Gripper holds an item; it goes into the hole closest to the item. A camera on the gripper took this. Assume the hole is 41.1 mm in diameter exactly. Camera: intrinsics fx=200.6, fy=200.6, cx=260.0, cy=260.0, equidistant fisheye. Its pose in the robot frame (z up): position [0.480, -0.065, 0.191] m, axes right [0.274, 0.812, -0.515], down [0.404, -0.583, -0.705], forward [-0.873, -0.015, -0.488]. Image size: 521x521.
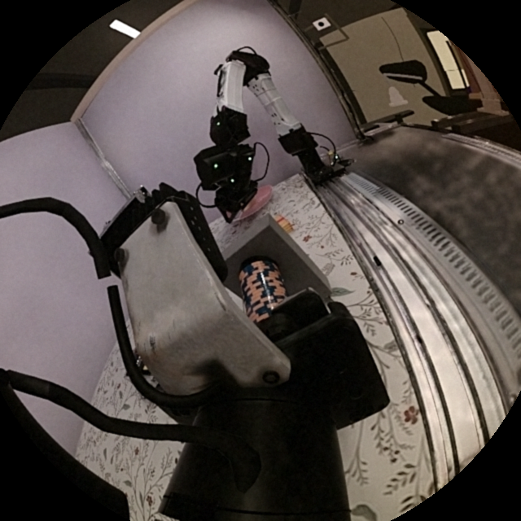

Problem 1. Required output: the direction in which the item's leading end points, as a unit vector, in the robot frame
[-0.96, 0.18, 0.21]
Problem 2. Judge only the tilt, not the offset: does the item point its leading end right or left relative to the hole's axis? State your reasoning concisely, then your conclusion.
Leading end at [259, 276]
30 mm back along its center line: [266, 300]
If it were straight, that would be at [258, 298]
The difference has a component of 8.2 px right
At about 1.16 px/mm, that's 8.2 / 1.16 = 7.1 mm
Its back end leans asin(7.1 / 30) = 14° that way, so its leading end points left
Answer: left
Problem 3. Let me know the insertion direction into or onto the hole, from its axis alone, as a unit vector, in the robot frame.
[-0.94, 0.33, 0.00]
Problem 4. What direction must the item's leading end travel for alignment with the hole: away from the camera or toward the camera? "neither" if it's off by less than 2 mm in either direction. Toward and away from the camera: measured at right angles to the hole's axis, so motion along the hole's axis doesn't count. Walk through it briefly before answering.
Leading end at [259, 276], hole at [259, 272]
Gap along the axis ≈ 6.0 mm
Pushed straight in, it lands at [259, 272]
Its miss has a component of 0.2 px toward the camera
Scale that way ≈ 0.78 px/mm
Offset = 0.2 / 0.78 = 0.3 mm
Answer: neither
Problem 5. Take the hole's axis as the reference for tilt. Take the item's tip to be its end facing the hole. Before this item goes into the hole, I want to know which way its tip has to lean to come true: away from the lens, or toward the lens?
Away from the lens
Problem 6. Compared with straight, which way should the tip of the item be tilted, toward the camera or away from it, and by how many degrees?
Away from the camera, 6°
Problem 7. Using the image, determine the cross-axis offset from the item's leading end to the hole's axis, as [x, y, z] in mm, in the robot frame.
[0.0, 0.0, -0.2]
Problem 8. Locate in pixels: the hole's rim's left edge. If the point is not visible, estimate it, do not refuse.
[238, 272]
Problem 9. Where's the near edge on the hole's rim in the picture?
[259, 255]
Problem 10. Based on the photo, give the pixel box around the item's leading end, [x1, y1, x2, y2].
[239, 260, 278, 289]
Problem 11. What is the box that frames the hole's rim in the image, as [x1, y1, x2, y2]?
[238, 255, 280, 287]
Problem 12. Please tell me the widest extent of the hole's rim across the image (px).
41
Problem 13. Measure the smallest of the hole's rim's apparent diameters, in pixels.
32
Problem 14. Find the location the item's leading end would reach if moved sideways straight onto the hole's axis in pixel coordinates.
[259, 276]
